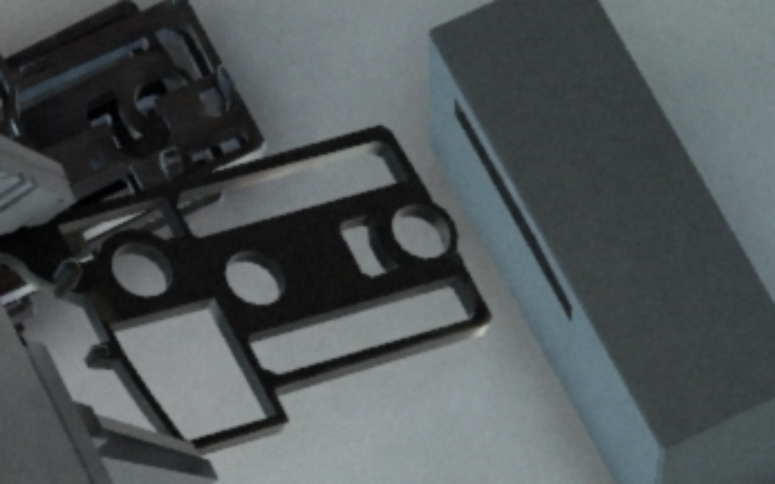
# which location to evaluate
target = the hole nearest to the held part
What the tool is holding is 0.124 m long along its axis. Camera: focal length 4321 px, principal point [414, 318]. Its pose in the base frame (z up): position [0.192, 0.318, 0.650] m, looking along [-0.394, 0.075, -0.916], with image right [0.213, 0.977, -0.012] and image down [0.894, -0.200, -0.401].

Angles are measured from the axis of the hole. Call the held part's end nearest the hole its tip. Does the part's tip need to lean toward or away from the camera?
It needs to lean toward the camera.

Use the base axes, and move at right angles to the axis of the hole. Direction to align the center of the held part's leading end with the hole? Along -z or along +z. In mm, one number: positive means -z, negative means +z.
18.1

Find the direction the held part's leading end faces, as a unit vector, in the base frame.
[-0.24, 0.90, -0.37]

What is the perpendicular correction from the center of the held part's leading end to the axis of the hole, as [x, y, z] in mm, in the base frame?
[-5.1, -1.3, -18.1]

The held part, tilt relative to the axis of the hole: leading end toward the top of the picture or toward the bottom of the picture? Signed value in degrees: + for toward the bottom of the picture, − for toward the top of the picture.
7

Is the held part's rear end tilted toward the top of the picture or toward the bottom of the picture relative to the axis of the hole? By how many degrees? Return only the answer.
Up, 7 degrees

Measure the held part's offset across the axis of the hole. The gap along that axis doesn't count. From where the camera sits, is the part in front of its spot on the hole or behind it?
in front

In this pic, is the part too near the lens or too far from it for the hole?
Too near
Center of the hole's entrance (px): [512, 207]
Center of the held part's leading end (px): [448, 223]
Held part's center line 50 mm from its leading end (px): [179, 300]
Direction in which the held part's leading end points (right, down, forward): [0.83, -0.25, 0.50]
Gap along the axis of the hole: 14.5 mm
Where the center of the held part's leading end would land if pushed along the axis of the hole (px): [528, 186]
